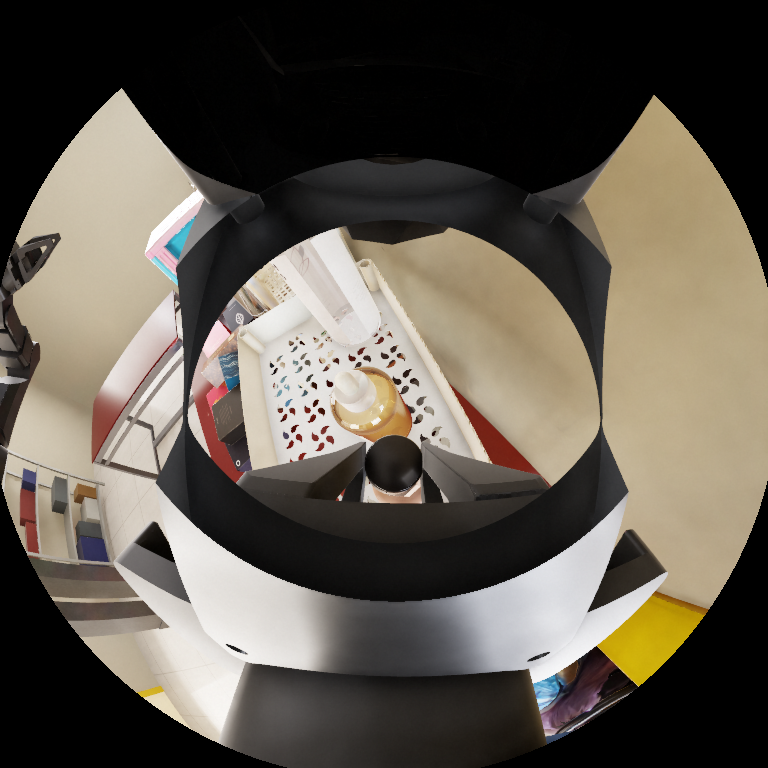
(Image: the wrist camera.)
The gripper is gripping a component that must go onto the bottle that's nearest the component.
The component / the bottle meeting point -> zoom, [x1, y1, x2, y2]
[350, 430, 450, 530]
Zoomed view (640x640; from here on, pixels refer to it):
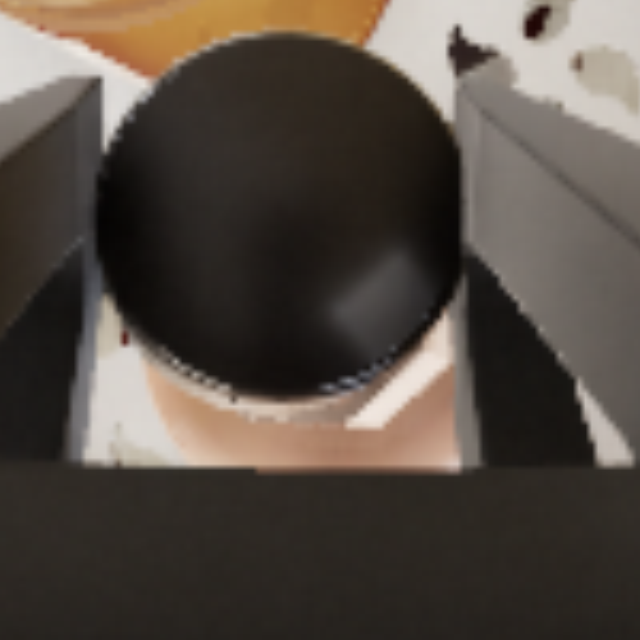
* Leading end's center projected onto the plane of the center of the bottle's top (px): (280, 253)

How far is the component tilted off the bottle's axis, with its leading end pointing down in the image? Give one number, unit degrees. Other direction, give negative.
0
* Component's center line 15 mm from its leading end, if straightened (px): (223, 226)

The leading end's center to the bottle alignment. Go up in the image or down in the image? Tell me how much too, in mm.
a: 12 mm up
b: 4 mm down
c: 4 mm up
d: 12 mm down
b
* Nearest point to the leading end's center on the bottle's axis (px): (290, 294)

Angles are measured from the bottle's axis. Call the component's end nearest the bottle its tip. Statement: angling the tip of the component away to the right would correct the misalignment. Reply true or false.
true

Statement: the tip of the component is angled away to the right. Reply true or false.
false
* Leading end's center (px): (270, 248)
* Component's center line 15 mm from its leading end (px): (269, 224)
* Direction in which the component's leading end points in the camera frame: [0.03, 0.41, 0.91]
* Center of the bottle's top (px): (301, 297)
